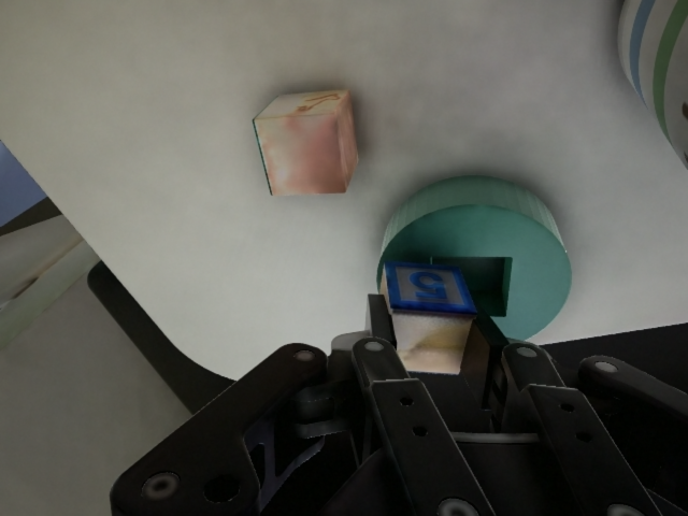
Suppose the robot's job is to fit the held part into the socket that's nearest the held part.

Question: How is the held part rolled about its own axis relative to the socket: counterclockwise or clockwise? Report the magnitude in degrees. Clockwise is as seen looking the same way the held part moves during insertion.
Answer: clockwise, 12°
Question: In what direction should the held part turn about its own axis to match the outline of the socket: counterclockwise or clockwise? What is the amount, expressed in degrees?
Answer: counterclockwise, 12°
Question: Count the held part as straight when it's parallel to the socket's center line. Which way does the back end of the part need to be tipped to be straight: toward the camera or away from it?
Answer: The back end needs to be tipped away from the camera.
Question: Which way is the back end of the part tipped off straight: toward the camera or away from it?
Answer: The back end is tipped toward the camera.
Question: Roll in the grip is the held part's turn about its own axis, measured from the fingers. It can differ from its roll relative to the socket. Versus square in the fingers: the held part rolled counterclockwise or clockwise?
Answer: clockwise
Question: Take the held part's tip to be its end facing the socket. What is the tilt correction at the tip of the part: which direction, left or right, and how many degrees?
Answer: Right, 11°
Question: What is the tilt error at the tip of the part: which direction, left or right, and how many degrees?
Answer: Left, 11°
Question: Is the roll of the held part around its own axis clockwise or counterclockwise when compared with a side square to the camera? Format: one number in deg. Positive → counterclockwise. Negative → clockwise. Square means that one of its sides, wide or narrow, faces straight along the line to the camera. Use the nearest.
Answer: -20
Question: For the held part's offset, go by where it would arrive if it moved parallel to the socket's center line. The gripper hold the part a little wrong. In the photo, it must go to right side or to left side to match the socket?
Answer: Right side
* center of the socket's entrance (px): (469, 287)
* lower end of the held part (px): (415, 293)
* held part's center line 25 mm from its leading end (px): (425, 336)
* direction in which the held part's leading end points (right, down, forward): [0.01, -0.52, 0.86]
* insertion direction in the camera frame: [0.18, -0.58, 0.80]
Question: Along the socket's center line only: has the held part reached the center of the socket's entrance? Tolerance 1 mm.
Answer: no
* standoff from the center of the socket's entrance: 7 mm
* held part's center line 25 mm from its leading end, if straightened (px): (411, 339)
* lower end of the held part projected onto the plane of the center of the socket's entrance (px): (416, 283)
